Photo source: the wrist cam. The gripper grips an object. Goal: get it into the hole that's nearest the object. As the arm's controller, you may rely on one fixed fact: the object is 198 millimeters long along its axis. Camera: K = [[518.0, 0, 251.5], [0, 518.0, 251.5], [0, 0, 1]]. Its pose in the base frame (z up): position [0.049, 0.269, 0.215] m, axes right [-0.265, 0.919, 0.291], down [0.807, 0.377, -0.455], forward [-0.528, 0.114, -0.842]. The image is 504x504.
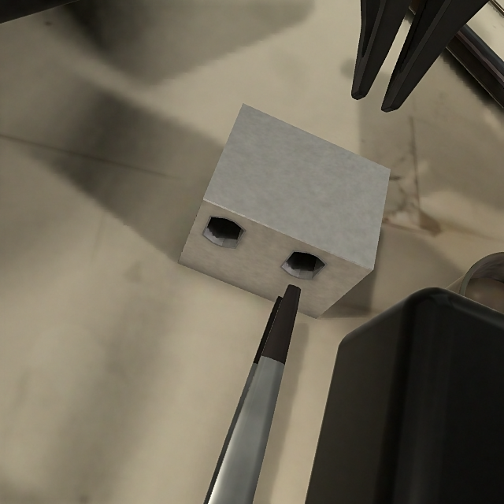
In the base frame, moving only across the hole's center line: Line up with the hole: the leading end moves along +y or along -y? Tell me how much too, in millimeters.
2.6 mm +y
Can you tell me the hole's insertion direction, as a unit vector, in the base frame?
[-1.00, 0.00, 0.00]
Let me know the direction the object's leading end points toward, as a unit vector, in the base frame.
[-1.00, 0.00, 0.06]
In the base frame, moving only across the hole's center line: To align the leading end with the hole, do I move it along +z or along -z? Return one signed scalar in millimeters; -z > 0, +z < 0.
-0.8
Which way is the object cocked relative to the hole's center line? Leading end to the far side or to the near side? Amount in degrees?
3° to the near side
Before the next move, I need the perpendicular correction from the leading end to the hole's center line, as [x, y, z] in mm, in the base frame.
[0.0, 2.6, 0.8]
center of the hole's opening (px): [303, 265]
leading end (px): [288, 293]
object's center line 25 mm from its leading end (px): [272, 351]
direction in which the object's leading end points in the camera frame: [0.29, -0.83, 0.48]
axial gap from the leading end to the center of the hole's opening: 13.9 mm
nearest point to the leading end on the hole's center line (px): [295, 294]
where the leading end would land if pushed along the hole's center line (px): [296, 264]
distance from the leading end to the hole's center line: 2.7 mm
